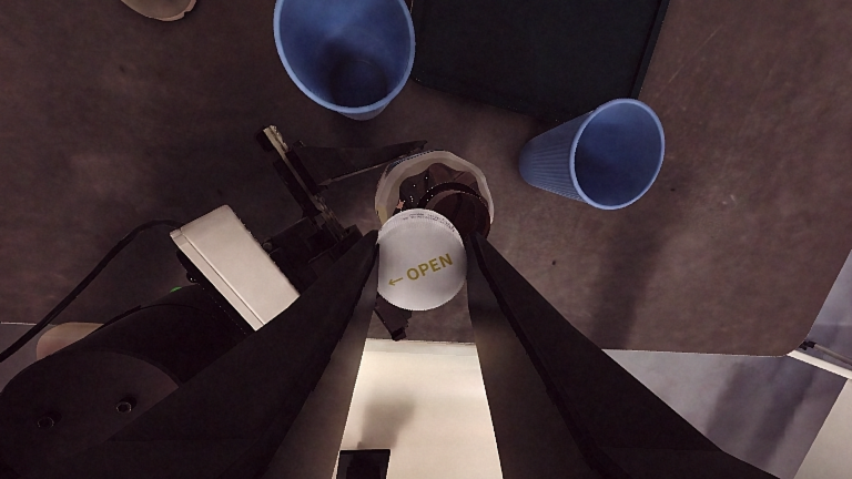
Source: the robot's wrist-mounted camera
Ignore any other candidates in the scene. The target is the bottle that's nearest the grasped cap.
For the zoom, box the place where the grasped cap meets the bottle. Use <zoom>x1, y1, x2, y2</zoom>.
<zoom>260, 110, 550, 400</zoom>
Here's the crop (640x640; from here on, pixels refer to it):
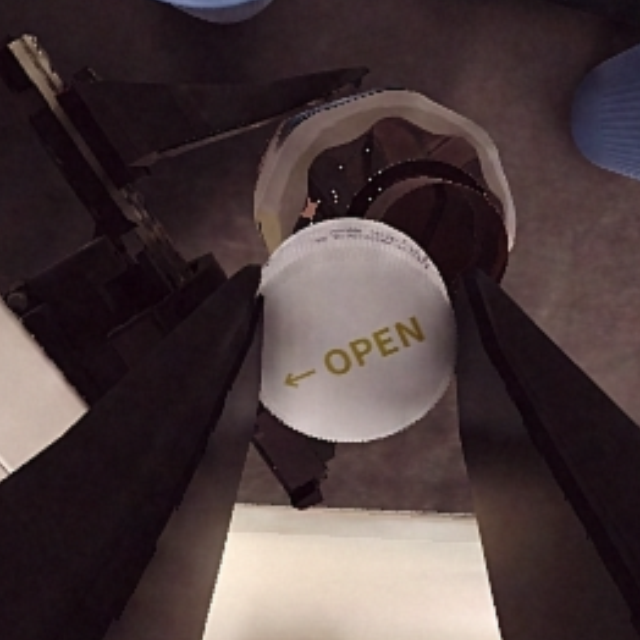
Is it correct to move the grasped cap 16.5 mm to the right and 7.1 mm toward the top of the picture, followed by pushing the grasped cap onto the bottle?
No. Swing the grasped cap's rear end 8° to the right and 7° toward the top of the picture, pivoting on its leading end. Then make that move, and slide it straight on.
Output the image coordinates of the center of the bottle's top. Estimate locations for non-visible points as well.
(440, 255)
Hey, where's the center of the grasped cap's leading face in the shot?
(349, 309)
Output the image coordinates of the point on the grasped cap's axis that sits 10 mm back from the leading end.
(350, 337)
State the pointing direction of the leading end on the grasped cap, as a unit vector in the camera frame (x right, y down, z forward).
[-0.03, -0.36, 0.93]
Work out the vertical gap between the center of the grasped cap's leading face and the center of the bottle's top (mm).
6.0 mm
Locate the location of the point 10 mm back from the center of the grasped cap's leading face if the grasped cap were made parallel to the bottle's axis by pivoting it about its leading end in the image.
(359, 328)
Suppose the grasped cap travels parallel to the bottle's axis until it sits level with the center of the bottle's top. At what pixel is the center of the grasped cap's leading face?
(344, 299)
